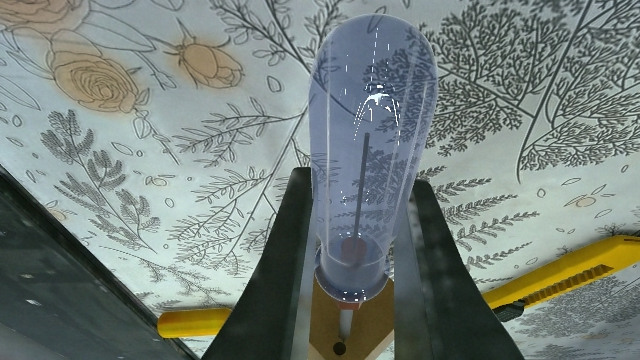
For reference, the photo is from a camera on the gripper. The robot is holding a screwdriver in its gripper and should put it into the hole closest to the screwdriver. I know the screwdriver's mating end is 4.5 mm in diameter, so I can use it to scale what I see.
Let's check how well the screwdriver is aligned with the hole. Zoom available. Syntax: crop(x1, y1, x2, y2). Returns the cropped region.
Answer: crop(290, 260, 390, 360)
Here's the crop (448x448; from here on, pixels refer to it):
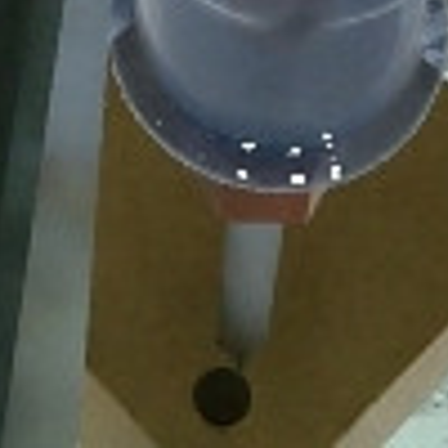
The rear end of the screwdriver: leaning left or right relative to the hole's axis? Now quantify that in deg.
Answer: 1° left
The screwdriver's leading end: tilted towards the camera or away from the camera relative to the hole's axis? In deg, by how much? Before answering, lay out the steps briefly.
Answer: Leading end at [239, 356]
50 mm back along its center line: [258, 188]
If it were straight, that would be at [270, 167]
The difference has a component of 22.9 px towards the camera
At about 12.73 px/mm, that's 22.9 / 12.73 = 1.8 mm
Its rear end leans asin(1.8 / 50) = 2° that way, so its leading end points away from the camera
So: 2° away
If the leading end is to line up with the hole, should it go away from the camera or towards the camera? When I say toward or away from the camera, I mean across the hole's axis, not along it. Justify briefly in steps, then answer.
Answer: Leading end at [239, 356], hole at [222, 396]
Gap along the axis ≈ 6.6 mm
Pushed straight in, it lands at [236, 375]
Its miss has a component of 23.9 px away from the camera
Scale that way ≈ 10.43 px/mm
Offset = 23.9 / 10.43 = 2.3 mm
So: Towards
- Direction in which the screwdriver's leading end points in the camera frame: [0.01, 0.54, 0.84]
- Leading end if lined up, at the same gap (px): [225, 378]
